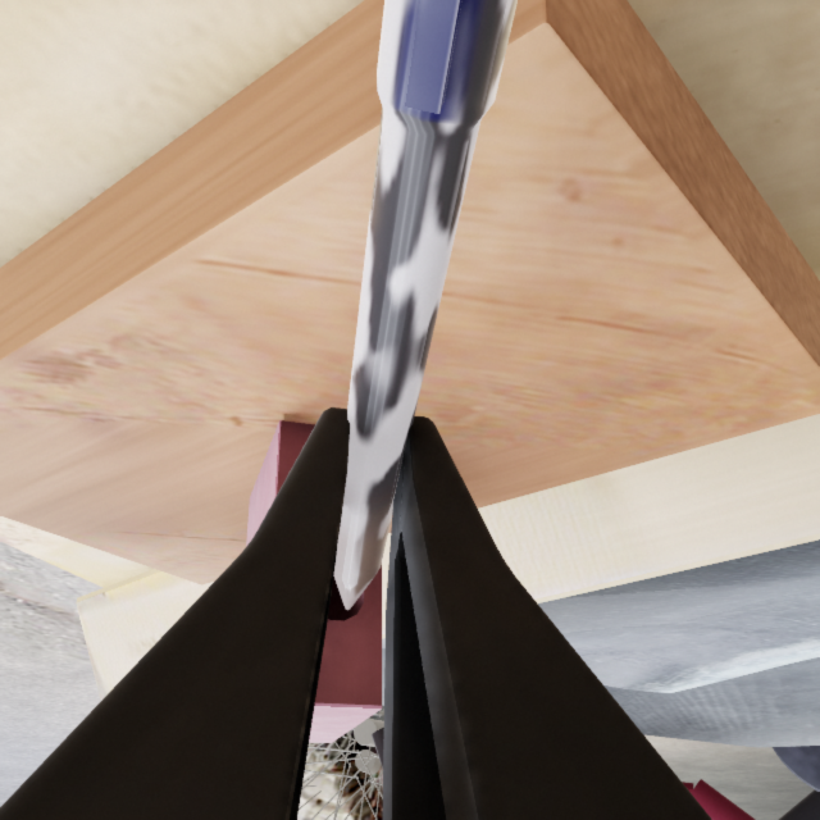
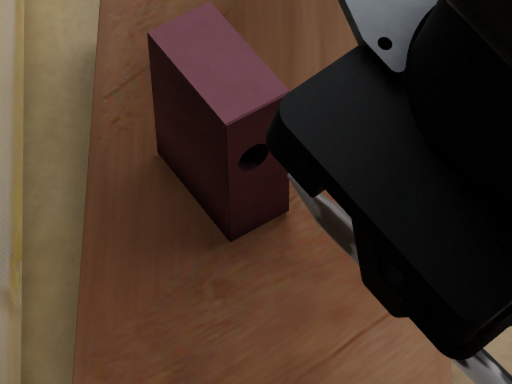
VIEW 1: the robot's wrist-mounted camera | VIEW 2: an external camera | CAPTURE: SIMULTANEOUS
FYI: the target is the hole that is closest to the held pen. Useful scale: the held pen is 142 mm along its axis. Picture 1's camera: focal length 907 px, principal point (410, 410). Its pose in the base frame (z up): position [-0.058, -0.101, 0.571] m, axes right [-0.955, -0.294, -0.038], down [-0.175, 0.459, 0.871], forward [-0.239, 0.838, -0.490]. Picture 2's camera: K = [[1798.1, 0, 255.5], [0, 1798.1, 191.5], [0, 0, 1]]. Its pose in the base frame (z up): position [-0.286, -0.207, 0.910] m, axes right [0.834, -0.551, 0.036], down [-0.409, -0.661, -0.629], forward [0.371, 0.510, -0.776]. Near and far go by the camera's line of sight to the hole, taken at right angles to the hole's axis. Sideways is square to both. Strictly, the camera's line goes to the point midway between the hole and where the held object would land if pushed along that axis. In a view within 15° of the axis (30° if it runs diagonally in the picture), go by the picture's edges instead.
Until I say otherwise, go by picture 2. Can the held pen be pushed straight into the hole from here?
Not yet. Swing the held pen's rear end 4 deg left and 13 deg closer to the camera, pivoting on its leading end. Shift the held pen 4.3 mm left and 5.9 mm farther from the camera. Then push it straight in.
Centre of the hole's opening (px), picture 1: (337, 593)
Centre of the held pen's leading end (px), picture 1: (347, 607)
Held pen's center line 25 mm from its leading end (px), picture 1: (360, 530)
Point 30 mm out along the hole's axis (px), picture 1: (380, 538)
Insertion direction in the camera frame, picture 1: [-0.29, 0.46, 0.84]
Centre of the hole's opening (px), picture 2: (253, 157)
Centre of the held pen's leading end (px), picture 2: (287, 174)
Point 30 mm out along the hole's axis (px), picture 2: (313, 228)
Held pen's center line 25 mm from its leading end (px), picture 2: (349, 236)
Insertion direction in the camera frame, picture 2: [-0.55, -0.66, 0.51]
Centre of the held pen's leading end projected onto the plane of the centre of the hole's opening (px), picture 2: (257, 139)
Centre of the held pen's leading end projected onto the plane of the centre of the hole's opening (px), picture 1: (328, 630)
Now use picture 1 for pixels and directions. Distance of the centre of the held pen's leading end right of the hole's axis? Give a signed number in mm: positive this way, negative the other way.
-1.5
